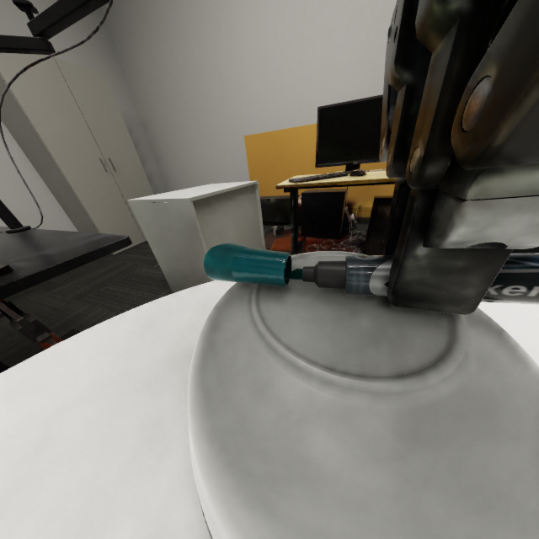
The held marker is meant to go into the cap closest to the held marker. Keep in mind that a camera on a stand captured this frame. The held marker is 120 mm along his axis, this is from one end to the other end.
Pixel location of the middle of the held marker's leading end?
x=290, y=274
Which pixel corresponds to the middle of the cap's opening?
x=288, y=270
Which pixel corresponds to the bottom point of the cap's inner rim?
x=286, y=284
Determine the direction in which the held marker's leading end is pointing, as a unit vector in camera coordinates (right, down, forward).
[-0.92, -0.01, 0.39]
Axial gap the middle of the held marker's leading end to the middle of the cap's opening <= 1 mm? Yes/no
Yes
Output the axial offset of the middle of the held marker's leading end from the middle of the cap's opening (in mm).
0.9 mm
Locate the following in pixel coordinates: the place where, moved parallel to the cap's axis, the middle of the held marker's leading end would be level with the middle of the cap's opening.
x=289, y=274
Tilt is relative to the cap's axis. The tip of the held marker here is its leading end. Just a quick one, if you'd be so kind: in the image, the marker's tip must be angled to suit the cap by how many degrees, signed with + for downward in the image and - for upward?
-5.5°
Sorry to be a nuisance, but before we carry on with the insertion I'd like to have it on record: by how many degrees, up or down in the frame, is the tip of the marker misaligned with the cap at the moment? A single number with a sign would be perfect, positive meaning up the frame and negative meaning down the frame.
-5.5°
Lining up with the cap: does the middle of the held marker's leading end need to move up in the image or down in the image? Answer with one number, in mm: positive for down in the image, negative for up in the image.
-1.8
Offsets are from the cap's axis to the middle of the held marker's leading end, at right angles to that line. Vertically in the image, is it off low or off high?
Low
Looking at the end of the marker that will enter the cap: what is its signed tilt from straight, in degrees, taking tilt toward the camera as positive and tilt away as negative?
-4.6°
